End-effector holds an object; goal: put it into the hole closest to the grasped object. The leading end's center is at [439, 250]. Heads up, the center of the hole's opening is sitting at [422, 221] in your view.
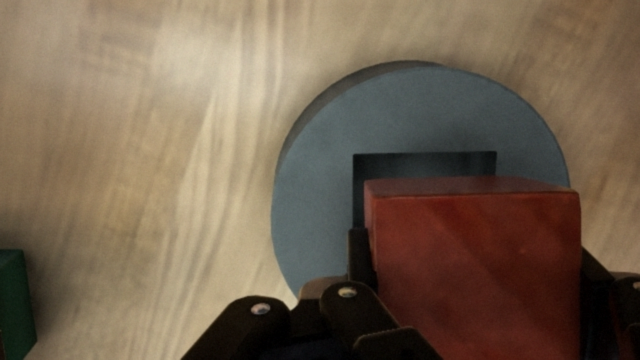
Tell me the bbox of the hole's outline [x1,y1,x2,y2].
[352, 150, 497, 288]

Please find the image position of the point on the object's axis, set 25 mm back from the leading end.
[454, 270]

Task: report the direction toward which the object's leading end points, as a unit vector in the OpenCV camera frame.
[0.05, -0.09, 0.99]

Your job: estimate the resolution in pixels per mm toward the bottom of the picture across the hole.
2.6

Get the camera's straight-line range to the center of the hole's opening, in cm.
20.0 cm

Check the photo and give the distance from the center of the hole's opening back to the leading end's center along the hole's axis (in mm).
16

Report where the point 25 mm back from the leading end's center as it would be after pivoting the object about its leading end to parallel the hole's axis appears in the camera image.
[462, 285]

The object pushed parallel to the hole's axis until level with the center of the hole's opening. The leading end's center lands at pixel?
[428, 232]

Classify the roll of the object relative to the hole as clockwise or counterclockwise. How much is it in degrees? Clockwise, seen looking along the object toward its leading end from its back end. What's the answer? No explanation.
1 degree counterclockwise

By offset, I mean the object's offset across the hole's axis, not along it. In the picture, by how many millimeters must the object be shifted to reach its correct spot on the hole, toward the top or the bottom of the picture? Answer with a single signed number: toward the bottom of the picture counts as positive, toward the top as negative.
-4 mm

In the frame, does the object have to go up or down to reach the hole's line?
It has to go up in the frame.

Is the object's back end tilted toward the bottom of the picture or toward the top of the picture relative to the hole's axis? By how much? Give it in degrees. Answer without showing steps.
11 degrees up

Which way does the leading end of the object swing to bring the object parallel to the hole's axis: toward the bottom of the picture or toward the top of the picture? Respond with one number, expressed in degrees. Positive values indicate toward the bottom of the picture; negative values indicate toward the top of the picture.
-11

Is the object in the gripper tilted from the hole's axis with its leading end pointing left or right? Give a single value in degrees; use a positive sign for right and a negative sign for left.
+6
